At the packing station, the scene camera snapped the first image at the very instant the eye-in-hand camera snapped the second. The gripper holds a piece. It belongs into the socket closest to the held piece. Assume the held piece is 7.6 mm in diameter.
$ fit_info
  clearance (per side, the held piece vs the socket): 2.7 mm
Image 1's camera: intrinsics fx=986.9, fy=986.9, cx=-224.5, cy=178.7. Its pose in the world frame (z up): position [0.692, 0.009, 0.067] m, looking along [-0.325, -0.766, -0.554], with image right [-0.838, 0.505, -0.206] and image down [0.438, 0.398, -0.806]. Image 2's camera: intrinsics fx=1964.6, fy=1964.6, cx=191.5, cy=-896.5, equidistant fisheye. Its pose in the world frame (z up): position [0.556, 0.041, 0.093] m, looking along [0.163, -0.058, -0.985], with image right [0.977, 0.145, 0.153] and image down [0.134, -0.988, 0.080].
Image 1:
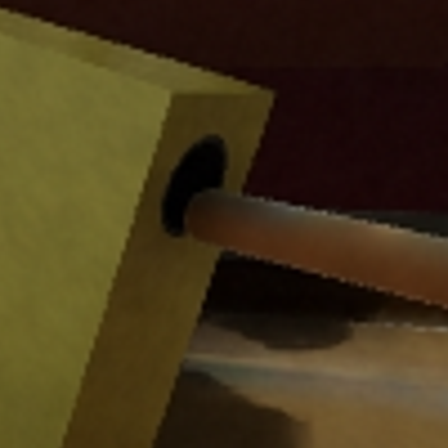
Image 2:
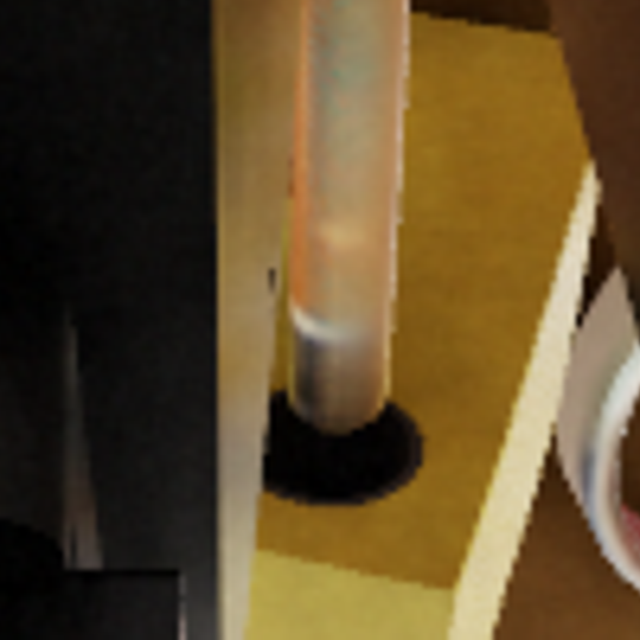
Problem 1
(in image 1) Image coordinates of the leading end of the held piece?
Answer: (194, 212)
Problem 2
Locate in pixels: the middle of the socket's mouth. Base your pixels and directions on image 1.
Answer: (194, 186)
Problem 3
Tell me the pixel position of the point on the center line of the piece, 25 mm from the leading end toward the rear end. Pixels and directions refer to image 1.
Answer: (394, 260)
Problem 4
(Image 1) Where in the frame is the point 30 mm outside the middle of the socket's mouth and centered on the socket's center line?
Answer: (430, 281)
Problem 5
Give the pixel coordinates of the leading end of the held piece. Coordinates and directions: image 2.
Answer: (337, 407)
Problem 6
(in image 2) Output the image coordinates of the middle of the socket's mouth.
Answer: (327, 443)
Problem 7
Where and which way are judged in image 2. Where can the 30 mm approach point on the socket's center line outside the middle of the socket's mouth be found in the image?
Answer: (362, 139)
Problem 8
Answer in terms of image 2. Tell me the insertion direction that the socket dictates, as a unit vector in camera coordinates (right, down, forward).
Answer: [-0.05, 1.00, 0.07]
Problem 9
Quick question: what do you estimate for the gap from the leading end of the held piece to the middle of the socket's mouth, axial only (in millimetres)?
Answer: 1 mm
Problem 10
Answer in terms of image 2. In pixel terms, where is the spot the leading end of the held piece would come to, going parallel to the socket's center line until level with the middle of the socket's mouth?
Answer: (336, 415)
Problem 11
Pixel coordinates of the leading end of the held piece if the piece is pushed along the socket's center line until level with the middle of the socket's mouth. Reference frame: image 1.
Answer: (188, 210)
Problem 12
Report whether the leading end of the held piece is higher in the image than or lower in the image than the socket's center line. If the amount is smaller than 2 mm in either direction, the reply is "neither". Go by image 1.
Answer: lower
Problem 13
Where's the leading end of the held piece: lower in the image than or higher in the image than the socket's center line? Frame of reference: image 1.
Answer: lower
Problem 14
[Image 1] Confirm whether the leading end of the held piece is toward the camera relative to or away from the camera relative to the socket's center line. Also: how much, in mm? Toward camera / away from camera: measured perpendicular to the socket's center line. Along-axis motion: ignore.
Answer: away, 1 mm
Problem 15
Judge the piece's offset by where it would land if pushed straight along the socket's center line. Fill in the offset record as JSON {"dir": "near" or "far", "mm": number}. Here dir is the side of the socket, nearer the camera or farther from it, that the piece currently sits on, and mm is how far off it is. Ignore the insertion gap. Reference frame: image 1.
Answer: {"dir": "far", "mm": 1}
